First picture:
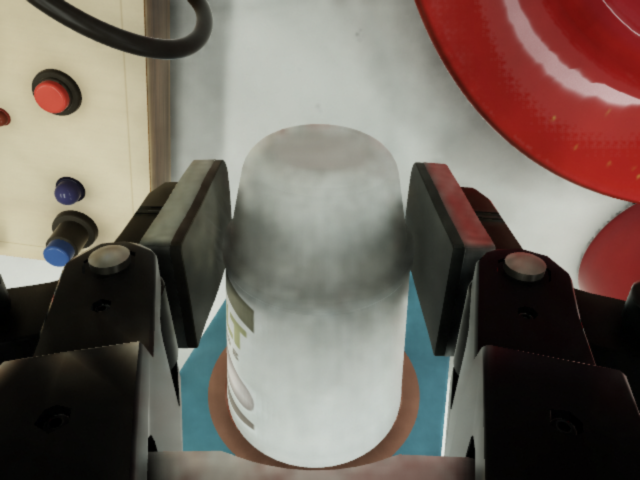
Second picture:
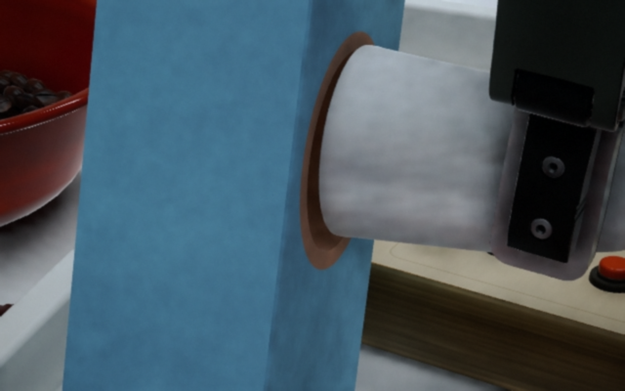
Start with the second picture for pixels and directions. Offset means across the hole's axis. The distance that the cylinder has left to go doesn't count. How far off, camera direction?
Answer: 1.5 mm too close to the camera.

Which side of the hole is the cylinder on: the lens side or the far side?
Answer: the lens side

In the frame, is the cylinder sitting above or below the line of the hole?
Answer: Above

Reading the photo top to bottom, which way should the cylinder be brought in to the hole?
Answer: Toward the bottom

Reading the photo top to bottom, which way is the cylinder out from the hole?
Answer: Toward the top
